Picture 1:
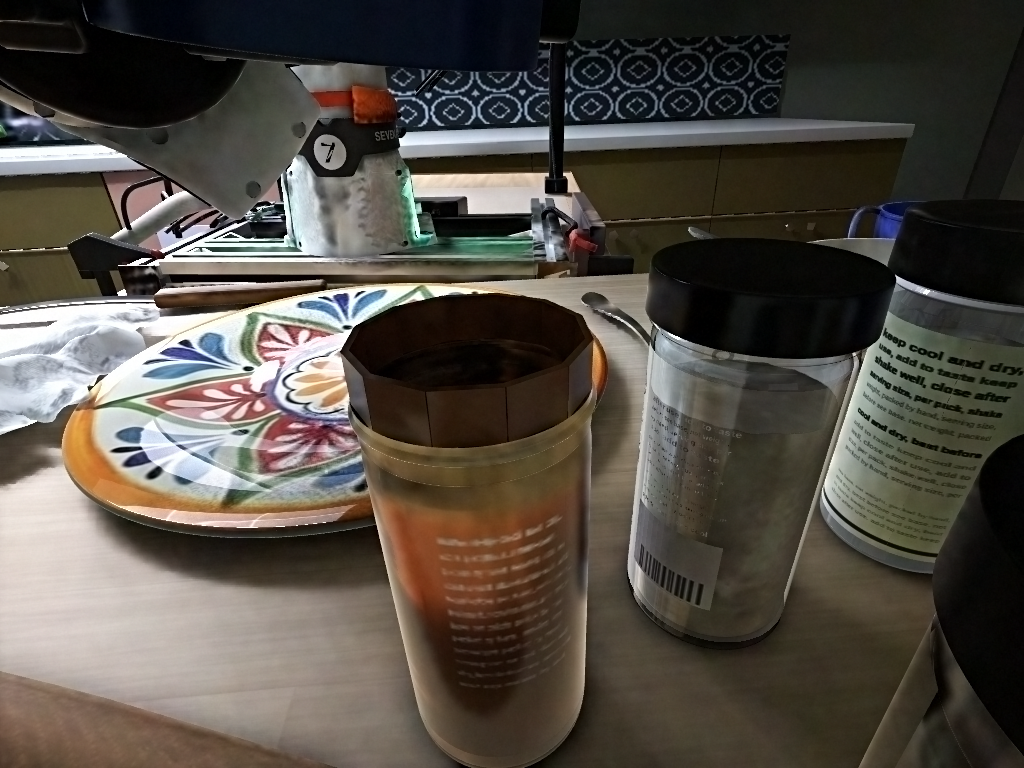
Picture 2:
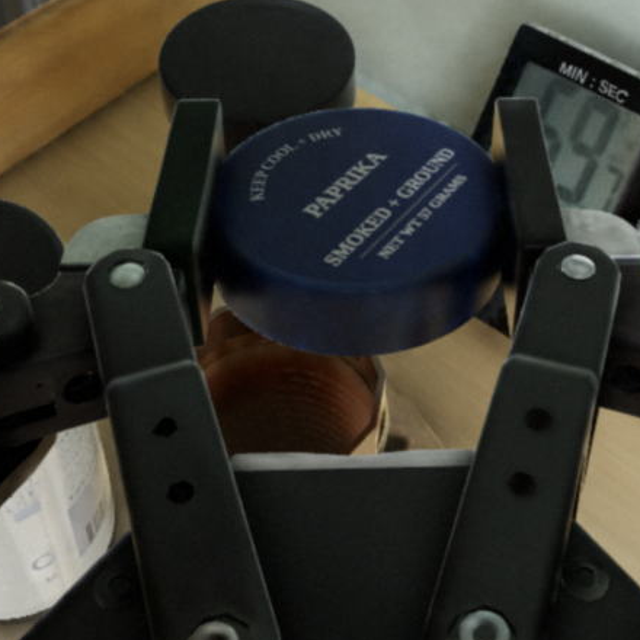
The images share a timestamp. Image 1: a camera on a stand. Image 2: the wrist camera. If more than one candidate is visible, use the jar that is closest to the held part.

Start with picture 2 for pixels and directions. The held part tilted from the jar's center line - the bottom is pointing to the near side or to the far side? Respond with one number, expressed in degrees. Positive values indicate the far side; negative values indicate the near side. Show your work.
Bottom at (358, 250)
10 mm back along its center line: (357, 204)
If it were straight, that would be at (359, 211)
The difference has a component of 7.8 px to the far side
At about 4.53 px/mm, that's 7.8 / 4.53 = 1.7 mm
Its rear end leans asin(1.7 / 10) = 10° that way, so its bottom points to the near side
Answer: -10

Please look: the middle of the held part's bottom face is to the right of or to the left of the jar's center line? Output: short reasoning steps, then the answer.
Bottom at (358, 250), jar at (274, 383)
Gap along the axis ≈ 42.8 mm
Pushed straight on, it lands at (354, 391)
Its miss has a component of 79.7 px right
Scale that way ≈ 5.14 px/mm
Offset = 79.7 / 5.14 = 15.5 mm
Answer: right

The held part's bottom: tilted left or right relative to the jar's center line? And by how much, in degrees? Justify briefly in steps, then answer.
Bottom at (358, 250)
10 mm back along its center line: (357, 204)
If it were straight, that would be at (359, 211)
The difference has a component of 1.0 px left
At about 6.0 px/mm, that's 1.0 / 6.0 = 0.2 mm
Its rear end leans asin(0.2 / 10) = 1° that way, so its bottom points right
Answer: 1 degree right

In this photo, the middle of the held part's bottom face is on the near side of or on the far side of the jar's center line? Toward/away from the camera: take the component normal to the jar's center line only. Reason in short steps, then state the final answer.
Picture 2: bottom at (358, 250), jar at (274, 383)
Picture 1: bottom at (336, 44), jar at (468, 332)
Let g be the gap along the axis, d the offset away from picture 2's camera, and s the offset to the right in picture 2
s ≈ 15.5 mm
In picture 2 it looks 20.8 mm out along the axis: 0.55 g + 0.83 d - 0.05 s = 20.8
In picture 1 it looks 36.6 mm out along the axis: 0.93 g - 0.29 d - 0.24 s = 36.6
Solving: g = 42.6 mm, d = -2.3 mm
Answer: near side
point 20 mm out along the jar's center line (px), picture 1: (459, 216)
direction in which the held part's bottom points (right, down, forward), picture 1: [-0.10, 0.82, 0.56]
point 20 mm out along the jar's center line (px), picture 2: (271, 321)
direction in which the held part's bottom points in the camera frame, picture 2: [-0.02, 0.86, 0.51]
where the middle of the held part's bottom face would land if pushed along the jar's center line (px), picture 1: (386, 356)

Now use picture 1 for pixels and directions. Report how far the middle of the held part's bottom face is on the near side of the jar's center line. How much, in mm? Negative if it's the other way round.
6.8

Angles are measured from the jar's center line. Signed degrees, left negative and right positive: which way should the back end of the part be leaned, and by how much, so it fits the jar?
-6°
